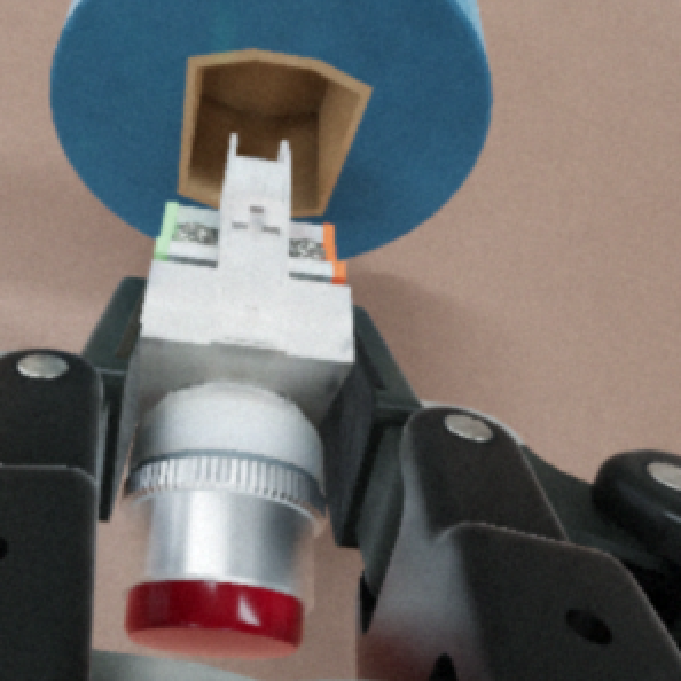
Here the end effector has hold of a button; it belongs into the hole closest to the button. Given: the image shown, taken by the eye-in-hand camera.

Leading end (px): (246, 200)
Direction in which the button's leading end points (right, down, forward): [0.07, -0.81, 0.59]
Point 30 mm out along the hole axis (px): (255, 257)
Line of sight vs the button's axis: 43°
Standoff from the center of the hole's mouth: 17 mm
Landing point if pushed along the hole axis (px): (252, 142)
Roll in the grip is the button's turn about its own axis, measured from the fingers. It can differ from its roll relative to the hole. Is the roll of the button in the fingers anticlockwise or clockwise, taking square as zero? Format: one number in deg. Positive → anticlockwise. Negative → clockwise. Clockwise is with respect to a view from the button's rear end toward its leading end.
0
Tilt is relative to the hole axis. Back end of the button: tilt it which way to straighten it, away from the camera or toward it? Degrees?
Away from the camera, 6°
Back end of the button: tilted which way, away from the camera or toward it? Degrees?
Toward the camera, 6°
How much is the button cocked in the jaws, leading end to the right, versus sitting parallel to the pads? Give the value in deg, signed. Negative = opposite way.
-1
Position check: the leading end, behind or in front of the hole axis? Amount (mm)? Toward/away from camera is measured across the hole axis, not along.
1 mm in front
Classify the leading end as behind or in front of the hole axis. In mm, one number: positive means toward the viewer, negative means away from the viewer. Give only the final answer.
+1
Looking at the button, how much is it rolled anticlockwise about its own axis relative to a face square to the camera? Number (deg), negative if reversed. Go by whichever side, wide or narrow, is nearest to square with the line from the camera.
-5
